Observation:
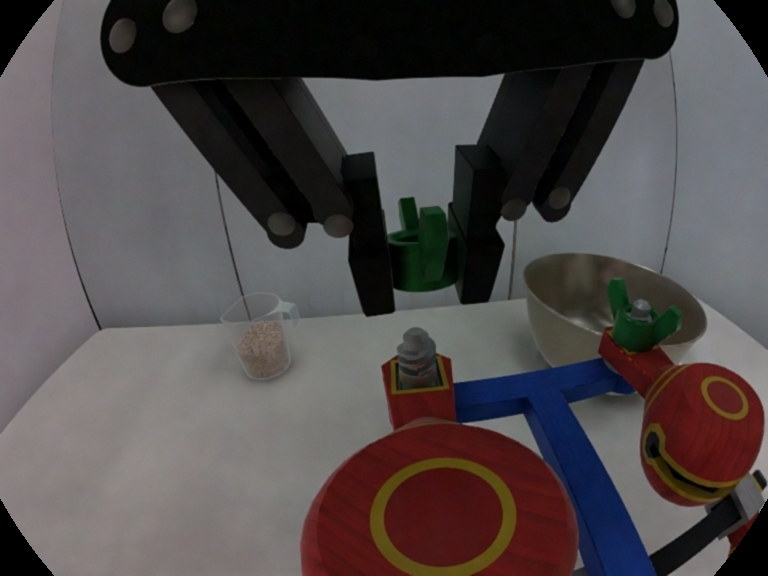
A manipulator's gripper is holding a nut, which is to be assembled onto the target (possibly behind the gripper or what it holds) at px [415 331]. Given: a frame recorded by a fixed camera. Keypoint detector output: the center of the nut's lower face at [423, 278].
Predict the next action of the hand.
Swing the nut's top 3° right and 3° toward the camera, pivoting on its leading end. Shift the nut 2.1 mm left. Then push it straight on.
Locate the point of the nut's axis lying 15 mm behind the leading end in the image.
[418, 218]
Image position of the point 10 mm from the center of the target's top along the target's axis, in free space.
[414, 297]
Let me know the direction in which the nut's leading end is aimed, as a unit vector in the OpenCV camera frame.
[0.11, 0.92, 0.37]
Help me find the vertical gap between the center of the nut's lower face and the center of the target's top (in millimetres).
15.3 mm
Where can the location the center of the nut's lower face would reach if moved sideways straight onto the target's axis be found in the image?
[414, 278]
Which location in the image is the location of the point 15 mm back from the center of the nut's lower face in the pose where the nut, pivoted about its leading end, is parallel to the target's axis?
[421, 218]
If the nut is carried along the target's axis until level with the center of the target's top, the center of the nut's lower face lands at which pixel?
[423, 331]
